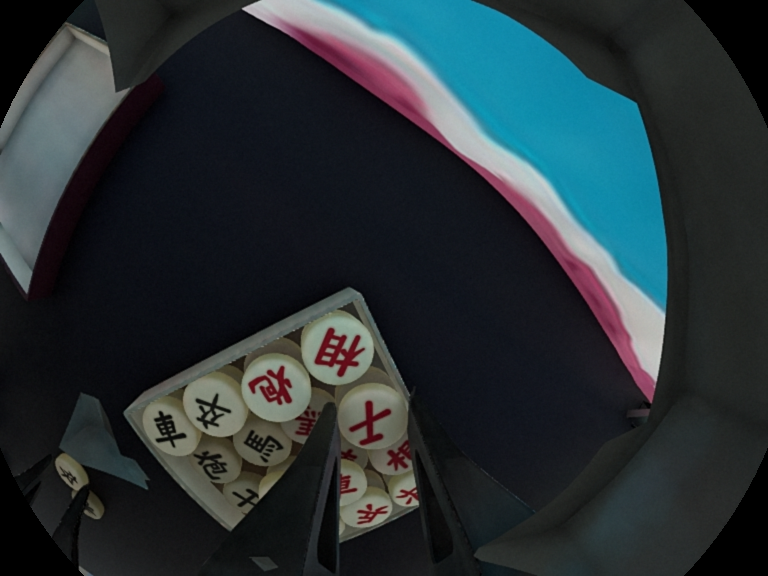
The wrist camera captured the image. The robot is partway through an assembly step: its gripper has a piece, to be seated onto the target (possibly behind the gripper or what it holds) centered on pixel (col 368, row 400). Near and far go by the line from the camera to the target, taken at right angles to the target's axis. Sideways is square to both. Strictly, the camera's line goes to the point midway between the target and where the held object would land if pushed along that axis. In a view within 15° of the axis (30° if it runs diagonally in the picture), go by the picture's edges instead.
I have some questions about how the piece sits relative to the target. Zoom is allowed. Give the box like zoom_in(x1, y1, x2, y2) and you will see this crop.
zoom_in(330, 370, 440, 480)
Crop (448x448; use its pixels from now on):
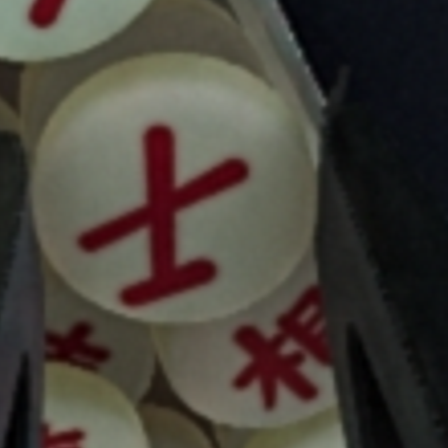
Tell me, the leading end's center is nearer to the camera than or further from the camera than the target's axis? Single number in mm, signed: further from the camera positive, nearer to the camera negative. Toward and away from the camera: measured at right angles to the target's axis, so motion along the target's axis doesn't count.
+0.5
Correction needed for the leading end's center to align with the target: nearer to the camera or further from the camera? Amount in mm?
0.5 mm nearer
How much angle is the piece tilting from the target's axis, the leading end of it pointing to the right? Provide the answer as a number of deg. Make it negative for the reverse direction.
+11
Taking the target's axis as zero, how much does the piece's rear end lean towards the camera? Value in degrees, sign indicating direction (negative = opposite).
+8
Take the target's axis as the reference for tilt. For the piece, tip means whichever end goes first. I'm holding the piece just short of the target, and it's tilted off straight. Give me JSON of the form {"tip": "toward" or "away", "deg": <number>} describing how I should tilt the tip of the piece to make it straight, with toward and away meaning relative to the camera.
{"tip": "toward", "deg": 8}
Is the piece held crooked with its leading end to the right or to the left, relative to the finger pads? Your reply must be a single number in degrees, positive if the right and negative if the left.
0
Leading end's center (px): (173, 170)
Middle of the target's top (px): (155, 124)
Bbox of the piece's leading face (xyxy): [38, 47, 307, 280]
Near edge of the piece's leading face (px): (118, 57)
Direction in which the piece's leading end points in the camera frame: [-0.06, -0.04, 1.00]
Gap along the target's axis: 8.7 mm
